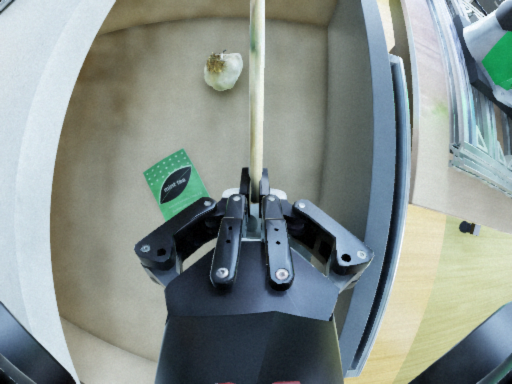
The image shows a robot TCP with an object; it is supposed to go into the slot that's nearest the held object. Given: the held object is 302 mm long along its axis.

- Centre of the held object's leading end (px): [255, 199]
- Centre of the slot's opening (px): [250, 222]
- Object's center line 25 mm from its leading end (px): [255, 169]
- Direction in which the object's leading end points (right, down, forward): [-0.01, 0.95, 0.32]
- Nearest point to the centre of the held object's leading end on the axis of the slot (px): [252, 202]
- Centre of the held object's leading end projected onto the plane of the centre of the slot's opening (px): [253, 220]
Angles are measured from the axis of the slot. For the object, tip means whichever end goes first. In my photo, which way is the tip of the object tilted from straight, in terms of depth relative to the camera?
Toward the camera
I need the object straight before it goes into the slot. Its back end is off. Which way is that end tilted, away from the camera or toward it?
Away from the camera.
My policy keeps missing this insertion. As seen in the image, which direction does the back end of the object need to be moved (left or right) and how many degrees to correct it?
Right, 4 degrees
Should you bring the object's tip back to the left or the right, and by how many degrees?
The left, 4°
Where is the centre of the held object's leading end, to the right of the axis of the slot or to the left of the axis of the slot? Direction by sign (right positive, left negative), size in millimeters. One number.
2.3
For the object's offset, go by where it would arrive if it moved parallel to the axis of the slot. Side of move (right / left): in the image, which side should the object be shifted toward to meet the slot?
Left
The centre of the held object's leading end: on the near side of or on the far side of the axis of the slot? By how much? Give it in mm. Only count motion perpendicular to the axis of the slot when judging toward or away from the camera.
3.9 mm to the far side
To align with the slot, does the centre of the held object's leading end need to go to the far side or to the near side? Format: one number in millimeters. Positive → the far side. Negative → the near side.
-3.9
